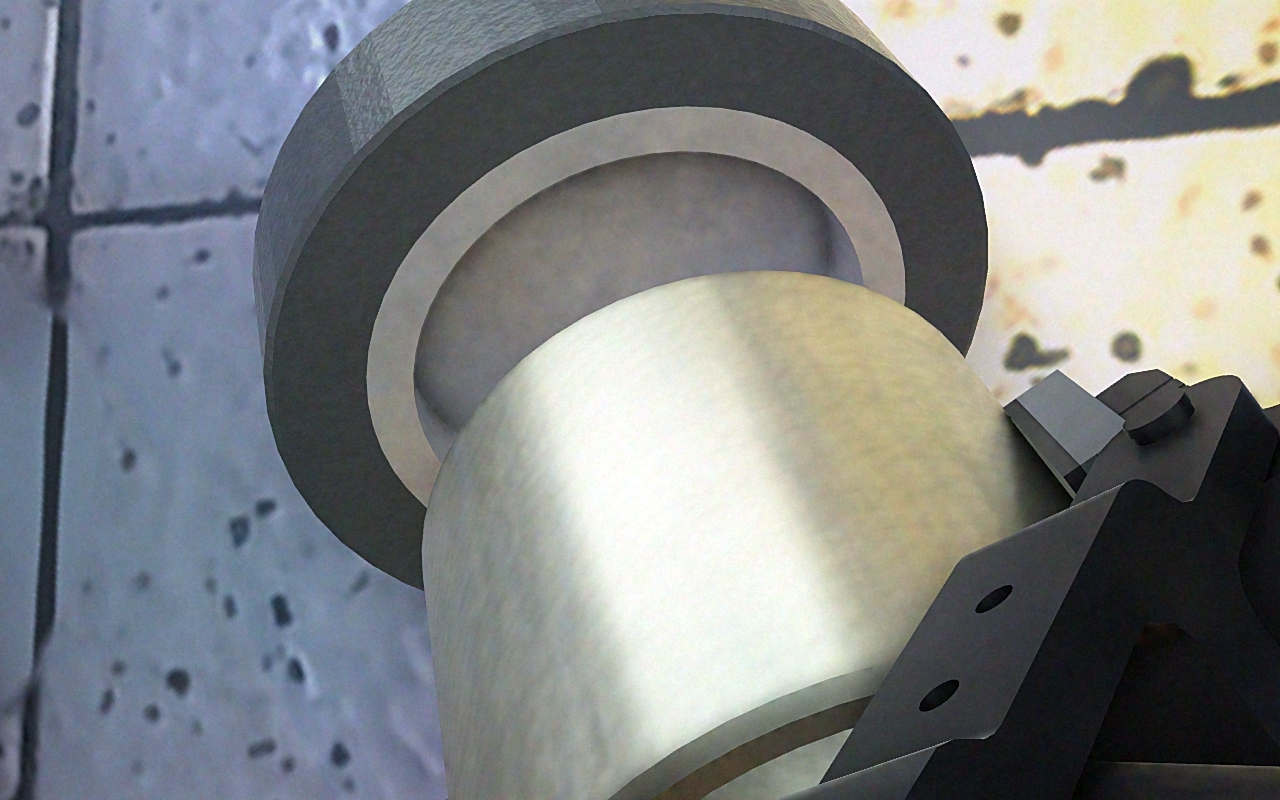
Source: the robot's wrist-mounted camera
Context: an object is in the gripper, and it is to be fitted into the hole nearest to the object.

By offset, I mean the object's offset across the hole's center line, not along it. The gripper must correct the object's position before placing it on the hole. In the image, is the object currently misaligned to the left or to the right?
To the left
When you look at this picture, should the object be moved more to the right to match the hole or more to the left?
right
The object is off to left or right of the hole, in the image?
Left
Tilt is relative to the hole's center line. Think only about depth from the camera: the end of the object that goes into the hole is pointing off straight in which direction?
Away from the camera
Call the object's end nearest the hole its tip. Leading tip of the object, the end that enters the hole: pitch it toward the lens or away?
Toward the lens
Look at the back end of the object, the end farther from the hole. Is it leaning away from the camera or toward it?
Toward it
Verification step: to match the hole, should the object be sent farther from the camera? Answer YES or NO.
YES
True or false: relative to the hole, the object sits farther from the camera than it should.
False
